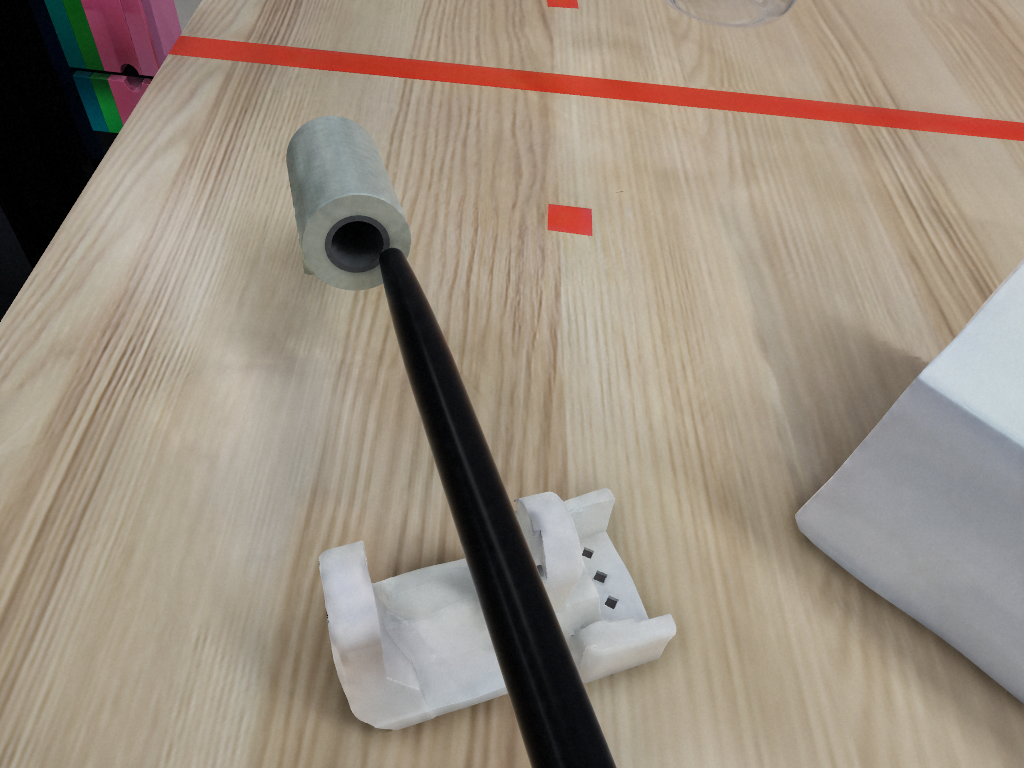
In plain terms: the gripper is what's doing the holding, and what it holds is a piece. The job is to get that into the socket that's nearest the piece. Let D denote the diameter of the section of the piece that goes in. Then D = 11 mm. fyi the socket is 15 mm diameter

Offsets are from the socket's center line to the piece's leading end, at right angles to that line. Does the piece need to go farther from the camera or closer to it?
Closer to the camera, by 1.8 mm.
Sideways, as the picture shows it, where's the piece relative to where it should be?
Too far right
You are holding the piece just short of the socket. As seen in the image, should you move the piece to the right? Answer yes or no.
No
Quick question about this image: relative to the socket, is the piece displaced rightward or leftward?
It's displaced rightward.
